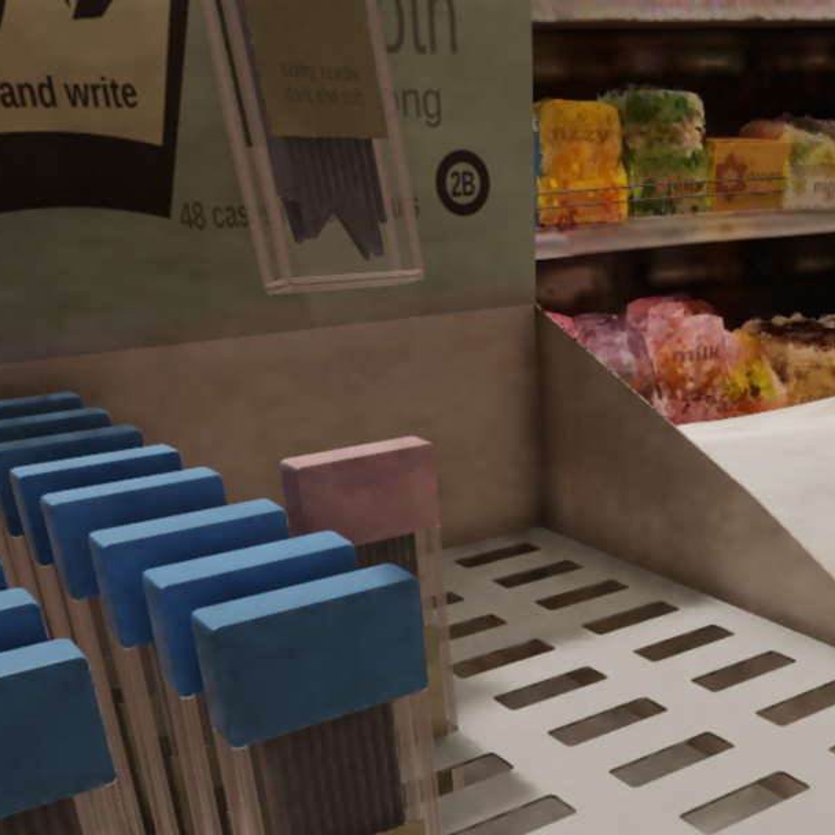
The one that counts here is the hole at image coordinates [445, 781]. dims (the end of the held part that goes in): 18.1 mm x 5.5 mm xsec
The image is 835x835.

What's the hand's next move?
Tilt the held part's rear end 5° right and 11° closer to the camera, pivoting on its bottom. Twist it 9° clockwise, as seen from its rear end. Move the held part 0.0051 m right and 0.0060 m closer to the camera. Then push it straight in.

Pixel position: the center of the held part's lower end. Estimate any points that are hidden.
(348, 287)

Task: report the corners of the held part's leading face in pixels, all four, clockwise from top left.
(261, 296), (287, 289), (429, 278), (401, 285)

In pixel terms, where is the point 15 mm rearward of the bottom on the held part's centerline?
(318, 136)

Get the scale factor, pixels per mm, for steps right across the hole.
7.9

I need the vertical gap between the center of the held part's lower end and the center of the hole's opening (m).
0.0594
